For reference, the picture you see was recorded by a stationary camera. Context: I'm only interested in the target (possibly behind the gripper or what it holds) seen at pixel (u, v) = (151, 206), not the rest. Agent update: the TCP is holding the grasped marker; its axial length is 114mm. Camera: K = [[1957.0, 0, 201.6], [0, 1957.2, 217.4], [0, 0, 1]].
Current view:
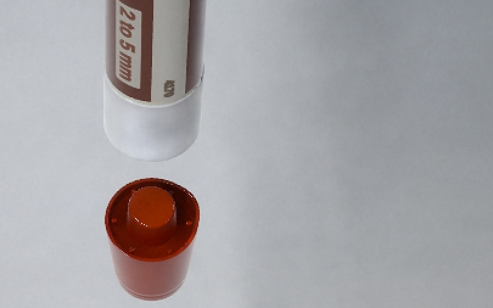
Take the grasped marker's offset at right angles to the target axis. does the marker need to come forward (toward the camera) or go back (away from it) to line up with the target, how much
forward, 5 mm
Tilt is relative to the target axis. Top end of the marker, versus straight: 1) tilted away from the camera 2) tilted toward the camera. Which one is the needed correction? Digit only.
2
